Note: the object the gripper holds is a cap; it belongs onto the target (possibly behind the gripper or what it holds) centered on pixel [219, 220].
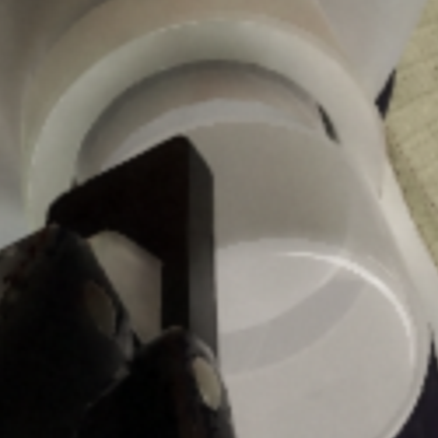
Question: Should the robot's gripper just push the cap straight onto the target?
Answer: Not yet. Tilt the cap's rear end 3° to the near side, pivoting on its leading end. Then slide it straight on.
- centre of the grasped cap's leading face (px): [227, 253]
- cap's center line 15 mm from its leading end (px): [247, 321]
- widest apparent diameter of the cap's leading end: 321 px
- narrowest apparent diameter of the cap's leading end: 261 px
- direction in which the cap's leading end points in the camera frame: [-0.15, -0.35, 0.92]
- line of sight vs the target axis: 33°
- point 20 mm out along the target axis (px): [241, 300]
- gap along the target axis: 8.3 mm
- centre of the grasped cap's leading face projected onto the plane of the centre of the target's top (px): [219, 222]
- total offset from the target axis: 0.3 mm
